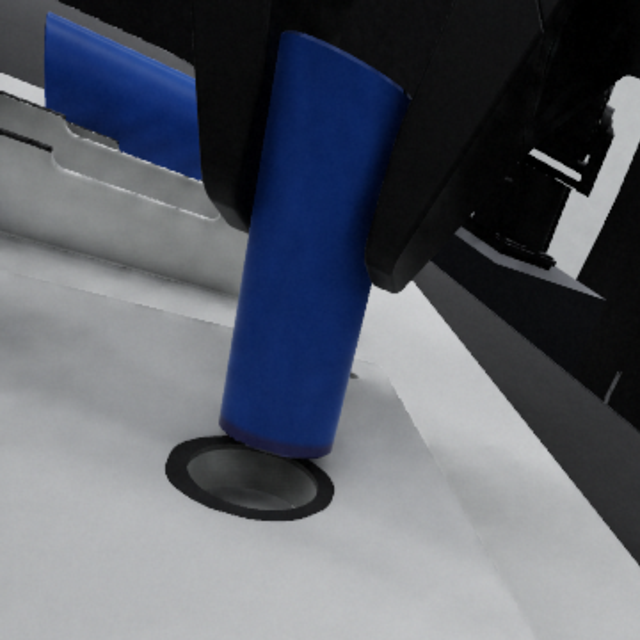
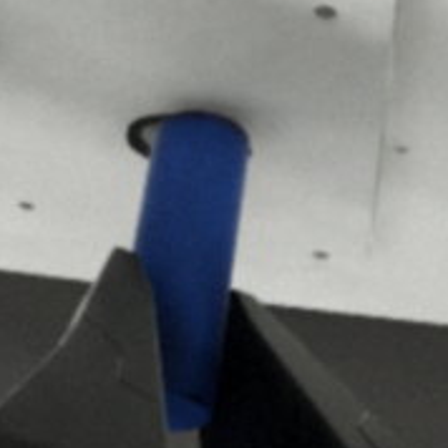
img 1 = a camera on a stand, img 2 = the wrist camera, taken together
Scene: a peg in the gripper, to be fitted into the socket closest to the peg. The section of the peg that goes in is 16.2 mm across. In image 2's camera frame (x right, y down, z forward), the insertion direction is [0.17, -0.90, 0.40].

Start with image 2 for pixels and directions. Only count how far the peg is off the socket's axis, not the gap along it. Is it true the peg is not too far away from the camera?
Yes
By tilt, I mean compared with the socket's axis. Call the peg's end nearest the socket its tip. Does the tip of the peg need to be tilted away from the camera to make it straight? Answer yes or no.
no
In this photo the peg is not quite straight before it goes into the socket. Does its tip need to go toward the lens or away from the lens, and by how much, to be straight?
Toward the lens, 9°
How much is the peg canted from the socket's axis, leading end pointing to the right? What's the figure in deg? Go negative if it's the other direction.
0
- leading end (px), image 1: (277, 438)
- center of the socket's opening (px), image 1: (255, 475)
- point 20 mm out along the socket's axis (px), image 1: (280, 347)
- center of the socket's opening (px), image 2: (188, 144)
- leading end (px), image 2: (202, 137)
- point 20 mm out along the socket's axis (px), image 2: (169, 250)
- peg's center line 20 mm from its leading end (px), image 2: (185, 239)
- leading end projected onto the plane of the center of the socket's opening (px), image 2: (204, 125)
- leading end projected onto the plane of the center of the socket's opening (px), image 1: (274, 451)
